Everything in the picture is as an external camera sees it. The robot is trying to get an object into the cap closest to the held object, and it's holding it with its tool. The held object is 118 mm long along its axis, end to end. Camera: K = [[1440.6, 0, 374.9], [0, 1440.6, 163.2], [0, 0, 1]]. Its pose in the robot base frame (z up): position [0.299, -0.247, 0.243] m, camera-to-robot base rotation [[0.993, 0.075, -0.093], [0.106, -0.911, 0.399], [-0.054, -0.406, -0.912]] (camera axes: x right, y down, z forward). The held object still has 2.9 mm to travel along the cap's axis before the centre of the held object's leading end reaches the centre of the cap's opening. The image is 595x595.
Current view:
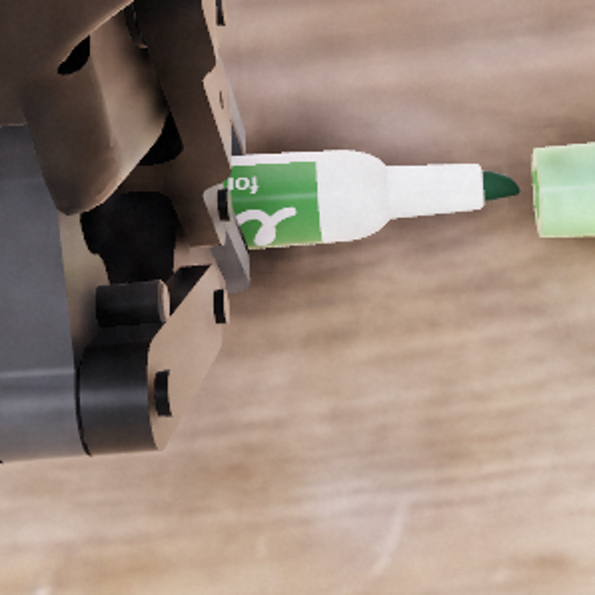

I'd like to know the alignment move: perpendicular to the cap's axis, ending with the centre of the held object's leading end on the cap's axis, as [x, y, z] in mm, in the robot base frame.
[0.2, -1.5, 0.3]
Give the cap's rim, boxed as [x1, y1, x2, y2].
[533, 165, 540, 220]
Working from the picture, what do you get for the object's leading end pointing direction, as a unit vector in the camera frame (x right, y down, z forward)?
[1.00, -0.07, -0.01]
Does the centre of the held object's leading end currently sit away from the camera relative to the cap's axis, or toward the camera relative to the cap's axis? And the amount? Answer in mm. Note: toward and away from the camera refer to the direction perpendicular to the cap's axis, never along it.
Hard to tell from this view: probably between 8.0 mm toward and 9.0 mm away. I'd look again from closer, or from another side.
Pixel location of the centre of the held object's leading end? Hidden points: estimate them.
[519, 187]
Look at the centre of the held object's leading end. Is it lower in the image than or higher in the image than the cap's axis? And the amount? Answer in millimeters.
higher, 1.3 mm
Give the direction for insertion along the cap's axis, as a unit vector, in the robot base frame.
[0.99, 0.16, -0.01]
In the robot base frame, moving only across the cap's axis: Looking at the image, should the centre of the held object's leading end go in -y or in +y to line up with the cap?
-y
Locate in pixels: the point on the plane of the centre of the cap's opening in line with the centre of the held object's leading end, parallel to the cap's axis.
[536, 185]
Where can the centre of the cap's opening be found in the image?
[537, 193]
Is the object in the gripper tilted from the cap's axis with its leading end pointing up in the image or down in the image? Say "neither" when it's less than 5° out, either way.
neither
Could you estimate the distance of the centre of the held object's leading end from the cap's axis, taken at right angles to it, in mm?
1.6 mm
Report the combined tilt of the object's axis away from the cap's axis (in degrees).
1°
